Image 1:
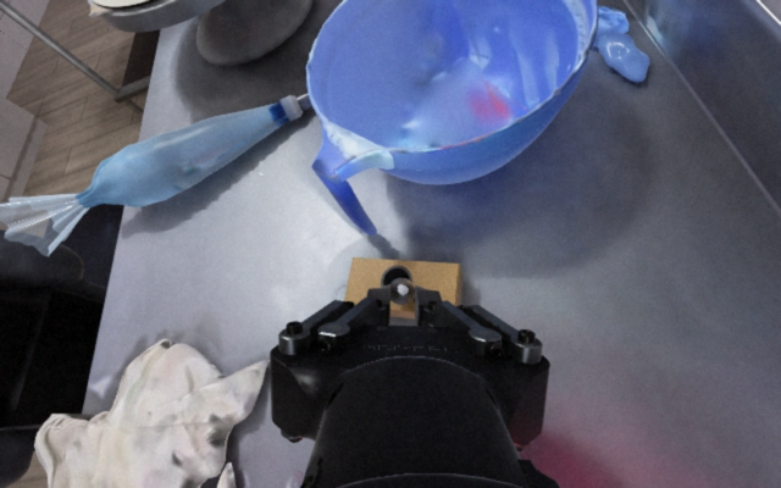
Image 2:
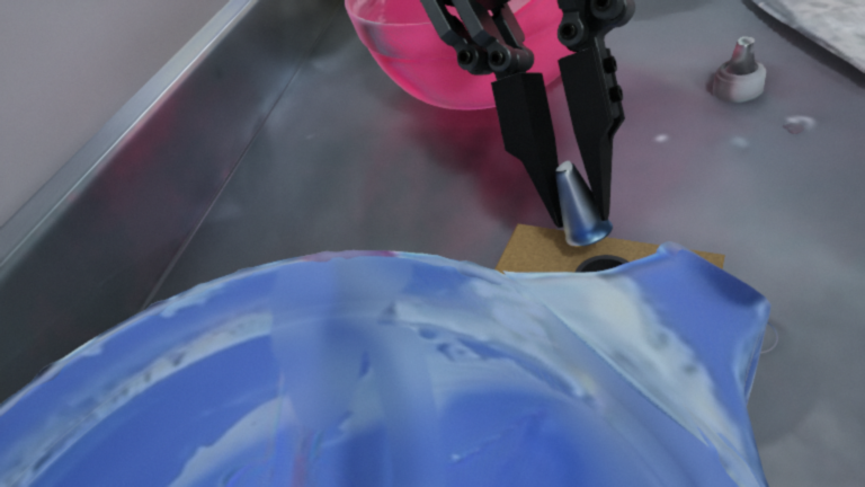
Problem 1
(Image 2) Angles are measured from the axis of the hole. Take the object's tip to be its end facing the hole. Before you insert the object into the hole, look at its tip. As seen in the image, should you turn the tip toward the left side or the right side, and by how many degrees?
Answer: The left side, 14 degrees
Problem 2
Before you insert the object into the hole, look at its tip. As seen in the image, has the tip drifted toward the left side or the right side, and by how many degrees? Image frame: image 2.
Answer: The right side, 14 degrees
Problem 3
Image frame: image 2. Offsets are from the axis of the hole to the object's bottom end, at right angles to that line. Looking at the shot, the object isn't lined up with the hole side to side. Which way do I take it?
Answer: Right
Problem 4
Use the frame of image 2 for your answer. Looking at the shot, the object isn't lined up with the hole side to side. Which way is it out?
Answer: Left
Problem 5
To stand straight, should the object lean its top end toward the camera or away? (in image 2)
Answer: toward
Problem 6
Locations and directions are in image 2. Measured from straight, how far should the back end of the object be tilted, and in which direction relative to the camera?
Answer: 16°, toward the camera
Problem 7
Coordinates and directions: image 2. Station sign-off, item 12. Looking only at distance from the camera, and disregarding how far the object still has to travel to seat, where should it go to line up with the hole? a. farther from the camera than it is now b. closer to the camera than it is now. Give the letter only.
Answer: b
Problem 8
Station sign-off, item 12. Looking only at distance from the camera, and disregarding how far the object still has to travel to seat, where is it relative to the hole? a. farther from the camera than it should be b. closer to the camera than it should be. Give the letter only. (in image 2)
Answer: a
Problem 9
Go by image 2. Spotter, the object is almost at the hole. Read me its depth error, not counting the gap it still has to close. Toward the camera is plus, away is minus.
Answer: -12.3 mm
